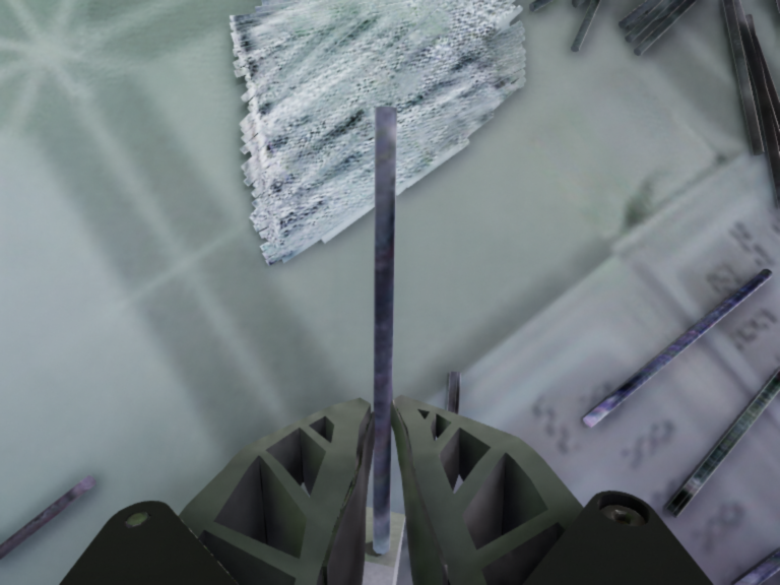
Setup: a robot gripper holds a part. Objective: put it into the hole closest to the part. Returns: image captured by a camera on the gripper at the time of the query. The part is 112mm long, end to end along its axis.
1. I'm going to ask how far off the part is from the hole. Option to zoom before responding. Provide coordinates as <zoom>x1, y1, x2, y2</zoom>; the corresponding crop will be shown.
<zoom>310, 405, 490, 585</zoom>
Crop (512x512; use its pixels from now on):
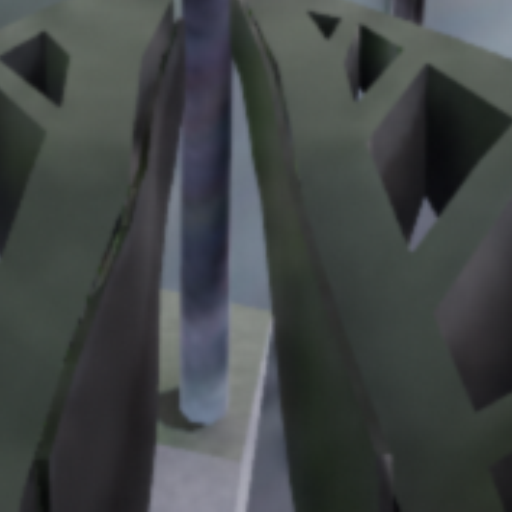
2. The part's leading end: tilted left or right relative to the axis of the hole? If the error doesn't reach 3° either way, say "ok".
right
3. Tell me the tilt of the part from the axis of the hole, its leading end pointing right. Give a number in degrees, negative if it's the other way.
5.7
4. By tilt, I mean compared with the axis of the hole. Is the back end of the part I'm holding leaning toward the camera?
Yes.
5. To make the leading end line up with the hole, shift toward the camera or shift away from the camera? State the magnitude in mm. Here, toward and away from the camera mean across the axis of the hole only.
away, 2.7 mm
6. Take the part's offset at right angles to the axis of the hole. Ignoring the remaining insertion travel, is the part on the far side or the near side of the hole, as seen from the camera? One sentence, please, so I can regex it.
It is on the near side.
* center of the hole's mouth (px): [184, 409]
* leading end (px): [204, 405]
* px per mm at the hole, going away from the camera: 6.6
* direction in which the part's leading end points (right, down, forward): [-0.01, 0.96, 0.28]
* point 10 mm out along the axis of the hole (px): [196, 314]
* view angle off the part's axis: 46.4°
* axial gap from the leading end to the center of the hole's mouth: 2.6 mm
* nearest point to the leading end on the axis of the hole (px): [187, 384]
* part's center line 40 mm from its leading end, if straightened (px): [257, 5]
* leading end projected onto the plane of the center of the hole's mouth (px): [201, 430]
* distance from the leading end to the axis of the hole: 3.3 mm
